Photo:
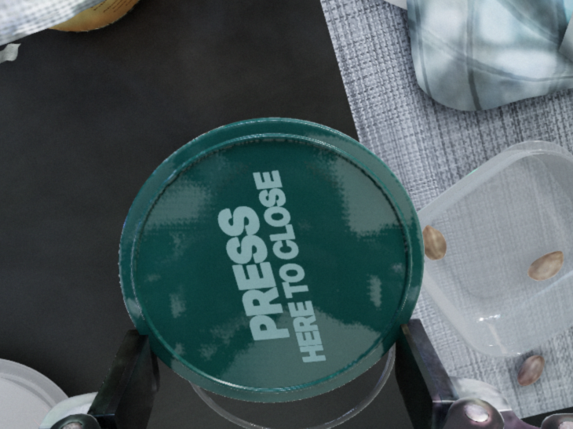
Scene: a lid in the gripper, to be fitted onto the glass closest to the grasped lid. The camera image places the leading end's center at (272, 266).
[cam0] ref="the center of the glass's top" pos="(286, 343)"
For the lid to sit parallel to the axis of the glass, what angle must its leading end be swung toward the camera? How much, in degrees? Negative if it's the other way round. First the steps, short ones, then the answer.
If it were straight, the lid would be seen about 23° from end-on
It's seen about 24° from end-on
Its back end leans 24 - 23 = 1° away from the camera, so its leading end points toward the camera
Answer: -1
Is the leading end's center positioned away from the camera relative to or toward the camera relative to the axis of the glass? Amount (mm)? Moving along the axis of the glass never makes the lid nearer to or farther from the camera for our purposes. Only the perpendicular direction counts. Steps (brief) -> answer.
Leading end at (272, 266), glass at (286, 343)
Gap along the axis ≈ 5.5 mm
Pushed straight on, it lands at (273, 259)
Its miss has a component of 82.9 px toward the camera
Scale that way ≈ 2.89 px/mm
Offset = 82.9 / 2.89 = 28.7 mm
Answer: Toward, 28.7 mm
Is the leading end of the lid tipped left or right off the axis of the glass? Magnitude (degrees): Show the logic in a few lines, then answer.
Leading end at (272, 266)
10 mm back along its center line: (272, 280)
If it were straight, that would be at (270, 280)
The difference has a component of 1.2 px right
At about 3.59 px/mm, that's 1.2 / 3.59 = 0.3 mm
Its back end leans asin(0.3 / 10) = 2° that way, so its leading end points left
Answer: Left, 2°
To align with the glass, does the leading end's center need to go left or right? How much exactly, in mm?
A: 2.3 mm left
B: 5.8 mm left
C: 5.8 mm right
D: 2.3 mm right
C
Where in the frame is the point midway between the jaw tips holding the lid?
(276, 332)
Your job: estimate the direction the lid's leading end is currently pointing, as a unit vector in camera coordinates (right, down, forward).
[-0.02, -0.29, 0.96]
